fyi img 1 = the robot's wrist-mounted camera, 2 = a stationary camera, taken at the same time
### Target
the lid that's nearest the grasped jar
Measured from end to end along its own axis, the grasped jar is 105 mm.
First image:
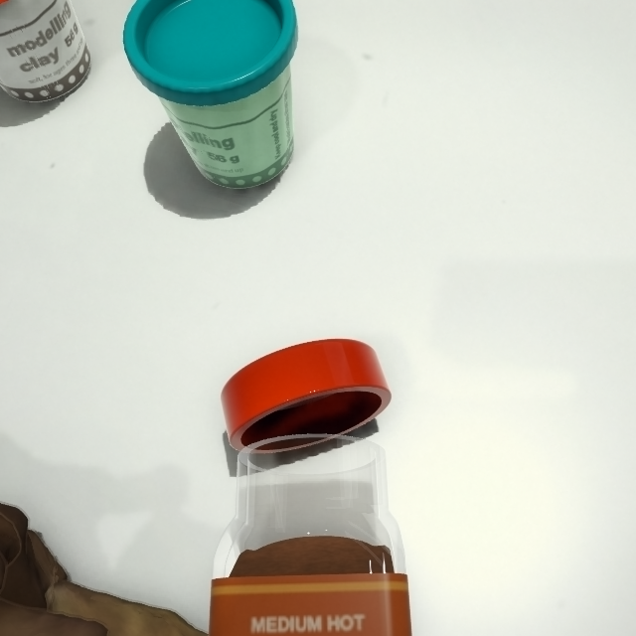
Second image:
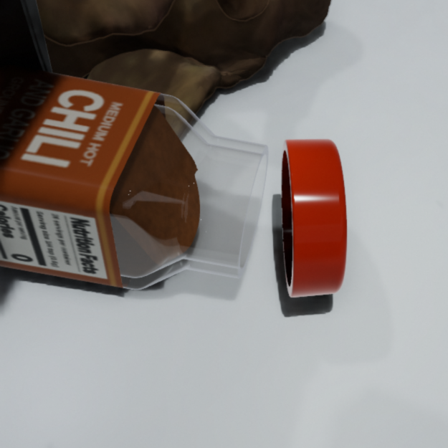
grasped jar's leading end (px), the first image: x=311, y=456
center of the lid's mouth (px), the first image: x=311, y=421
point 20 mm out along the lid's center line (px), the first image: x=333, y=496
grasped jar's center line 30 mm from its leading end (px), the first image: x=313, y=581
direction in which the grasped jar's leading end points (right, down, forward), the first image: [-0.02, -0.89, 0.46]
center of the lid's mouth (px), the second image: x=287, y=217
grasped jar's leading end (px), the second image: x=254, y=211
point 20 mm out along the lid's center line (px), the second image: x=214, y=221
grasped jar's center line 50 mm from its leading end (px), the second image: x=75, y=178
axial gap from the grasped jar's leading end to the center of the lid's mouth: 8.9 mm
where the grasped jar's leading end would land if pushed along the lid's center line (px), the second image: x=286, y=209
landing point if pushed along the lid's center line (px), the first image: x=302, y=423

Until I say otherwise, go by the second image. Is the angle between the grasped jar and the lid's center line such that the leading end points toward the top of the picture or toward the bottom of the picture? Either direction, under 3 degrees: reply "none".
down

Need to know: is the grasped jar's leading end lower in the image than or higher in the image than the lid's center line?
higher

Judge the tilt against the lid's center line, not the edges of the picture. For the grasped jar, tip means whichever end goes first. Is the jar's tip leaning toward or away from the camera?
It's leaning toward the camera.

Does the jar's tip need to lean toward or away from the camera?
It needs to lean away from the camera.

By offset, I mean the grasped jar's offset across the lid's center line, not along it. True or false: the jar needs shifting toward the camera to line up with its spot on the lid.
True
